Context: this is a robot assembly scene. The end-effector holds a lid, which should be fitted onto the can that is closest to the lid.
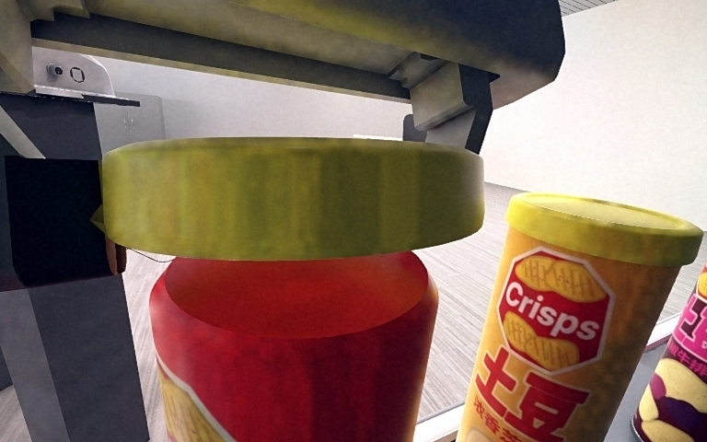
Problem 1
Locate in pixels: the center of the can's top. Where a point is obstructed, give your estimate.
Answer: [306, 257]
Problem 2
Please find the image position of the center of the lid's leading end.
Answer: [311, 214]
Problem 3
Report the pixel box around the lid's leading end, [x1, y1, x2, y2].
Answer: [107, 199, 483, 261]
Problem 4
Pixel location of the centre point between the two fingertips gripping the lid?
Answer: [312, 252]
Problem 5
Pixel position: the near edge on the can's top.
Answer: [302, 343]
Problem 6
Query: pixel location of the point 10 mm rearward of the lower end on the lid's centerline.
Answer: [310, 170]
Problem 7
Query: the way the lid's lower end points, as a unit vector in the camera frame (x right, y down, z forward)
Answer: [0.00, 0.99, 0.16]
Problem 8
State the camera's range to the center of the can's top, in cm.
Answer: 7.6 cm
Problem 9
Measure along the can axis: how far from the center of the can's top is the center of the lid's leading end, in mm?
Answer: 12.7 mm
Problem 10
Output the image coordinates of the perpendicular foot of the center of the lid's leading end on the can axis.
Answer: [307, 209]
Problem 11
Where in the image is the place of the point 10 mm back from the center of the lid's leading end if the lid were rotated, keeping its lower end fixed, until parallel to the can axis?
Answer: [313, 170]
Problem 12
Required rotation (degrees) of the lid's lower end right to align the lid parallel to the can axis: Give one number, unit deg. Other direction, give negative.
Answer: -3
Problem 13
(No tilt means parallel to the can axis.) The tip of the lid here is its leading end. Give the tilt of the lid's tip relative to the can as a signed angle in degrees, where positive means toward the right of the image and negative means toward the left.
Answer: +3°
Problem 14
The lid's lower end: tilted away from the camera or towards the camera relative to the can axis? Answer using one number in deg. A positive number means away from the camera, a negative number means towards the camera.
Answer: -8
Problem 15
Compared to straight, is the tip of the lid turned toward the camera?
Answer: Yes
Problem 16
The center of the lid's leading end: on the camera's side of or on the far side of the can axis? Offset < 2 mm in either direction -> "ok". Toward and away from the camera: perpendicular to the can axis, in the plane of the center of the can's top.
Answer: camera's side
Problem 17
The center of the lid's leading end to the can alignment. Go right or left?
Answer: left
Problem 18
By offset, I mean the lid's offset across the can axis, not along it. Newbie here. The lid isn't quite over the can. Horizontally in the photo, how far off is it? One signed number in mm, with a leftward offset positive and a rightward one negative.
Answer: -0.9 mm
